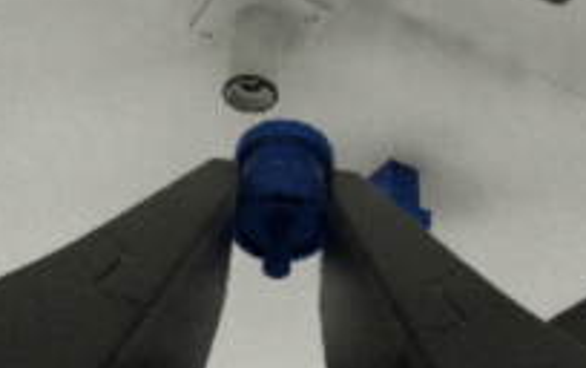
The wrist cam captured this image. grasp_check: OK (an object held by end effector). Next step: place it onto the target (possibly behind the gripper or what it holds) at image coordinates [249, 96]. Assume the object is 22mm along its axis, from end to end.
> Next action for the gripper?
Tilt the object's back end 11 deg farther from the camera, pivoting on its leading end. Move the object 6.0 mm left and 0.5 mm closer to the camera. Then push it straight on.

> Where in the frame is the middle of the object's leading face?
[284, 155]

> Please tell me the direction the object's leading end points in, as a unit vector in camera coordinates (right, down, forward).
[0.08, -0.61, 0.79]

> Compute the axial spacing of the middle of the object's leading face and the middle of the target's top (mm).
10.1 mm

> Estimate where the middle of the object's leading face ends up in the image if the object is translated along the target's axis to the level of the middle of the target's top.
[288, 102]
